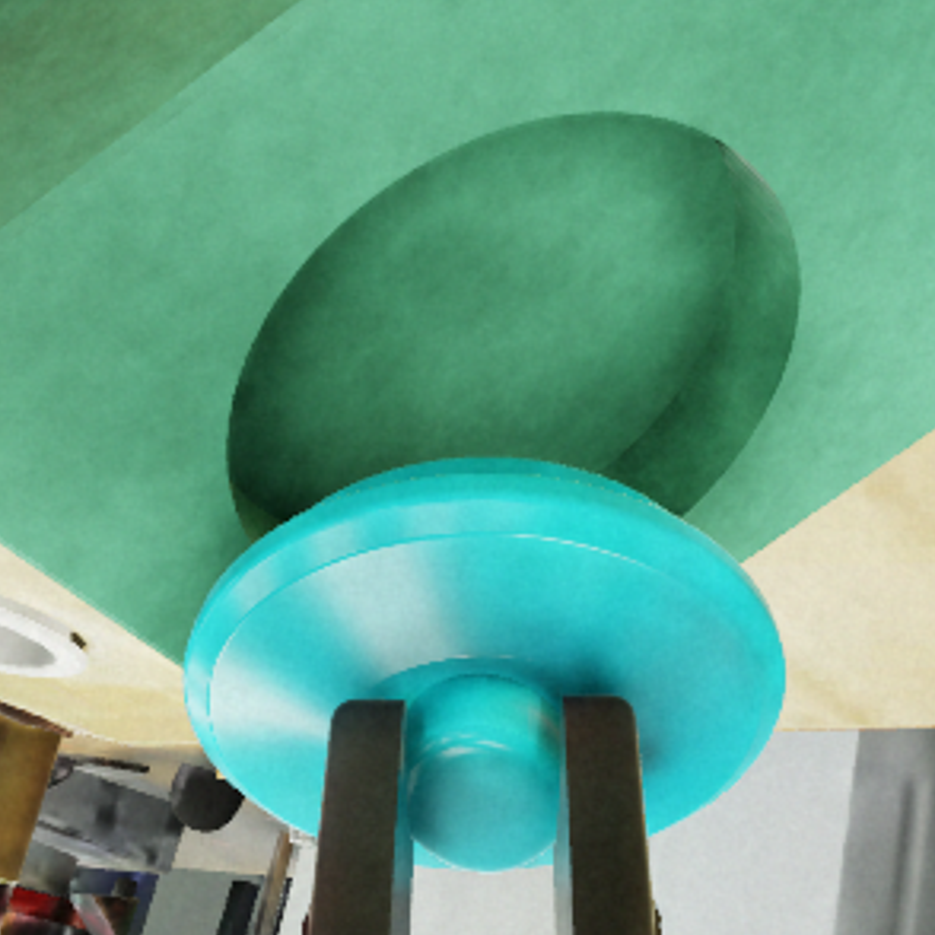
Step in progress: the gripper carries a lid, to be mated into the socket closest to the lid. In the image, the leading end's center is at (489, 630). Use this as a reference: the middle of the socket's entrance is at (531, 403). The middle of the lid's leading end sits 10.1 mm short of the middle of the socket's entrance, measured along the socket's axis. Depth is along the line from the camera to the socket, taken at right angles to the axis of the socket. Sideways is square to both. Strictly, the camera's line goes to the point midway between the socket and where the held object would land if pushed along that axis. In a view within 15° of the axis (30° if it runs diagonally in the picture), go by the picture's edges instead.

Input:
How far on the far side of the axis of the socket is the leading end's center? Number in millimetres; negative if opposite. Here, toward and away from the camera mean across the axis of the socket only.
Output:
13.9
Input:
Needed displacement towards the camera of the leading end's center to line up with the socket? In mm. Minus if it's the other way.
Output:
13.9
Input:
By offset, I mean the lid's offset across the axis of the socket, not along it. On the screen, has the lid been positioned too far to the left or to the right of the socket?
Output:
It has been positioned too far to the left.
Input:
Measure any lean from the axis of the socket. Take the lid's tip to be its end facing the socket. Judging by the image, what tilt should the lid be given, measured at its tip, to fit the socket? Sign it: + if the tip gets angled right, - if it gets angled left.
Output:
-22°
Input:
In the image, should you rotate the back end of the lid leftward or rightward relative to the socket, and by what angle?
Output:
Rightward, 22°
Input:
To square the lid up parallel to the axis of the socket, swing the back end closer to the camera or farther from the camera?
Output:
farther
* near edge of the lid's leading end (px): (390, 460)
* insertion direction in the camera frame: [-0.41, -0.68, 0.61]
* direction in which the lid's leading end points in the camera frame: [-0.01, -0.74, 0.68]
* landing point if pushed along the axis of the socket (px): (451, 563)
